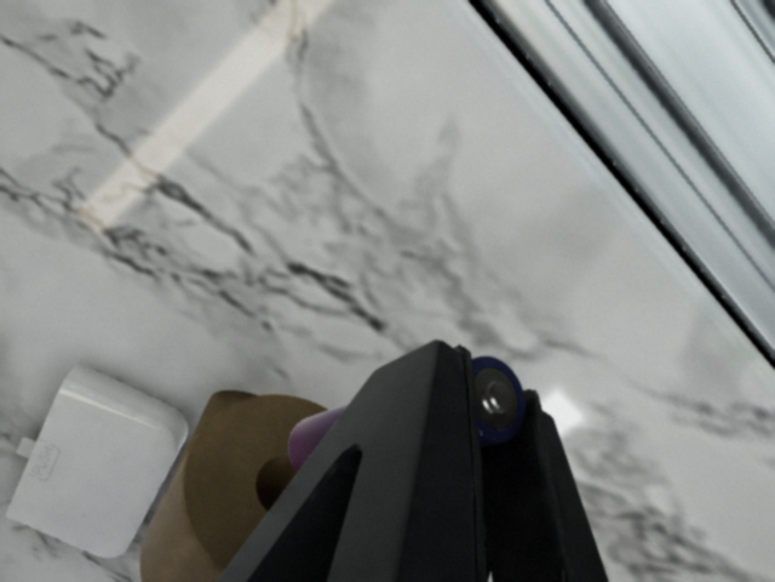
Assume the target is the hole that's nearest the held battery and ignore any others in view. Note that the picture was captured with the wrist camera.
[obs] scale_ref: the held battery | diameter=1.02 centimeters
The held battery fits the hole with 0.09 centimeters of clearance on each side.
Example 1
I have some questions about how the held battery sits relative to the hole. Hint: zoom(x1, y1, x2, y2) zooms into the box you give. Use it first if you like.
zoom(200, 370, 410, 580)
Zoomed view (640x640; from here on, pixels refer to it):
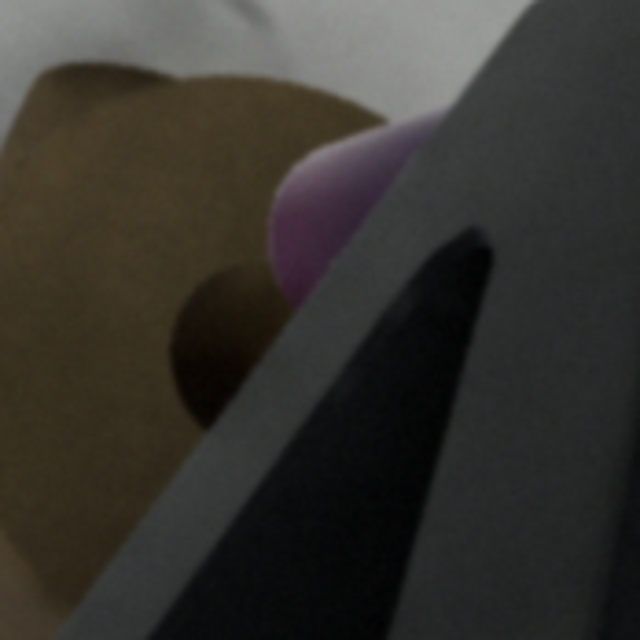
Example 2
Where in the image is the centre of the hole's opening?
[268, 358]
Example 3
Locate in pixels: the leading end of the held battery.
[348, 242]
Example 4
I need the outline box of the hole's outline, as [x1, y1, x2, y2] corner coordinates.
[170, 263, 362, 458]
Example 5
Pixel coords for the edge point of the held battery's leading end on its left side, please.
[262, 222]
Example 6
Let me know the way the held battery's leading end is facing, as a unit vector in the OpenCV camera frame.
[-0.56, 0.30, 0.77]
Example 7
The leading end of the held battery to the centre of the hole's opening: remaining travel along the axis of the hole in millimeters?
19.2 mm
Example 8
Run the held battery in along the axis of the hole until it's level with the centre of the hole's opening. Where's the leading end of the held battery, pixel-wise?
[239, 373]
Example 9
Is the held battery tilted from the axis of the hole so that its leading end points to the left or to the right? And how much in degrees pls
Left, 11°
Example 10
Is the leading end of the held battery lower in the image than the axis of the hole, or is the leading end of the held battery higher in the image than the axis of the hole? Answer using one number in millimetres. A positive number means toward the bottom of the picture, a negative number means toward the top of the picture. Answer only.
+1.2
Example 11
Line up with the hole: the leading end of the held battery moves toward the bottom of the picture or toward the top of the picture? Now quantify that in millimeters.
Up, 1.2 mm
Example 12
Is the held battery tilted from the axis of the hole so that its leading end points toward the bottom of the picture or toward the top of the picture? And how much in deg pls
Up, 13°
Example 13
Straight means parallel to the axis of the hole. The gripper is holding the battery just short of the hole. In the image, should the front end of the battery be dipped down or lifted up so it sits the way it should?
down
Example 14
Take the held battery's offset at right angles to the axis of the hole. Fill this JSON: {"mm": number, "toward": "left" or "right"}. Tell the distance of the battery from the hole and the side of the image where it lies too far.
{"mm": 1.7, "toward": "left"}
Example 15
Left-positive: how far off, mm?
1.7 mm
